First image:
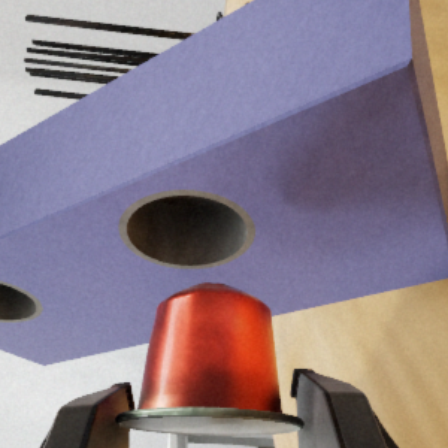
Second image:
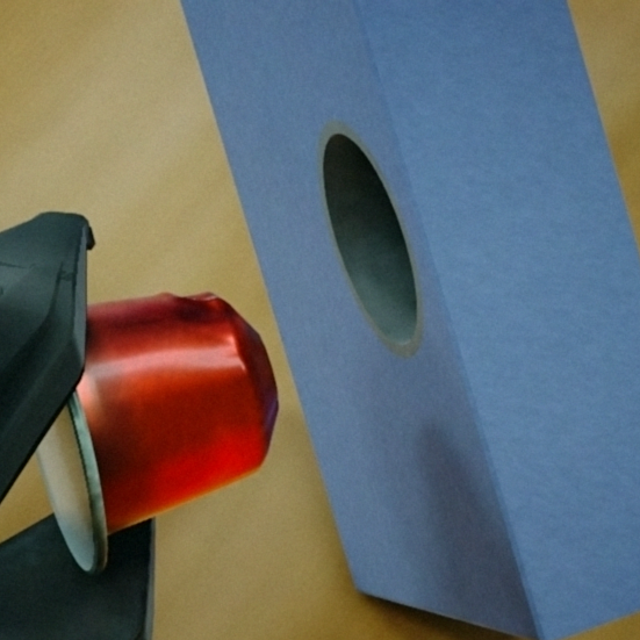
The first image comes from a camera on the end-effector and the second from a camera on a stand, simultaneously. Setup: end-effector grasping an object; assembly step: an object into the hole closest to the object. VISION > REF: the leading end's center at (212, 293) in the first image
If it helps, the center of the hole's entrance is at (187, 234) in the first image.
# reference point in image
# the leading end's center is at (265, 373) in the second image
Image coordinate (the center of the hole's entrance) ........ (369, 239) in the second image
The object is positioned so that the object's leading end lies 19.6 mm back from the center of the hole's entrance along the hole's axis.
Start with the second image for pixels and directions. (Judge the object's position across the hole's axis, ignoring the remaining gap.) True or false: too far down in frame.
True

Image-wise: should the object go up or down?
Up

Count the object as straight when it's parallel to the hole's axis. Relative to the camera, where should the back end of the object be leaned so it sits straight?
Toward the camera

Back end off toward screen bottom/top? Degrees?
Toward screen top, 4°

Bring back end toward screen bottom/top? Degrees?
Toward screen bottom, 4°

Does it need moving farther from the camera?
Yes.

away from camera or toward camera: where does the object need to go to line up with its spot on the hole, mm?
away from camera, 4.8 mm
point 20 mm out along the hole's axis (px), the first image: (184, 316)
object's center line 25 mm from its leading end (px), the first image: (209, 415)
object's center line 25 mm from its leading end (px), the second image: (69, 424)
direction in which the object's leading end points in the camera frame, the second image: [0.95, -0.25, 0.17]
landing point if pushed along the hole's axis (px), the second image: (410, 323)
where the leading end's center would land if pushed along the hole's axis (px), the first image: (214, 204)
